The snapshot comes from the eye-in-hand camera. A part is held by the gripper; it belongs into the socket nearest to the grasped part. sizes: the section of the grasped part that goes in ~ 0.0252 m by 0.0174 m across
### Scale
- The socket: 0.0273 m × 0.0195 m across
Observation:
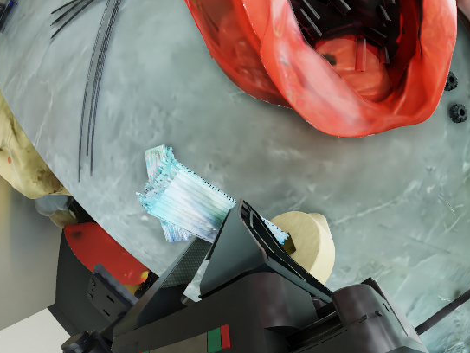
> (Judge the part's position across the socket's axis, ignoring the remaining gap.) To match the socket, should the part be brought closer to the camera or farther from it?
Closer
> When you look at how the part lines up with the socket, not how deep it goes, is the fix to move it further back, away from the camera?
No
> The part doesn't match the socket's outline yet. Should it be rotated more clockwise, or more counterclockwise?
It should be rotated more clockwise.
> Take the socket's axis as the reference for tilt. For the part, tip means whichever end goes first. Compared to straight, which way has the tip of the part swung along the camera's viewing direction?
Away from the camera
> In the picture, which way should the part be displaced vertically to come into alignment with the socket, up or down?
Down
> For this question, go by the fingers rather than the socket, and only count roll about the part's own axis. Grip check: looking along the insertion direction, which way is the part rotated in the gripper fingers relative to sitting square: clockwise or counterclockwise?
Counterclockwise
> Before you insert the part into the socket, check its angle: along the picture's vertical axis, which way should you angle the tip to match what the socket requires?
Down
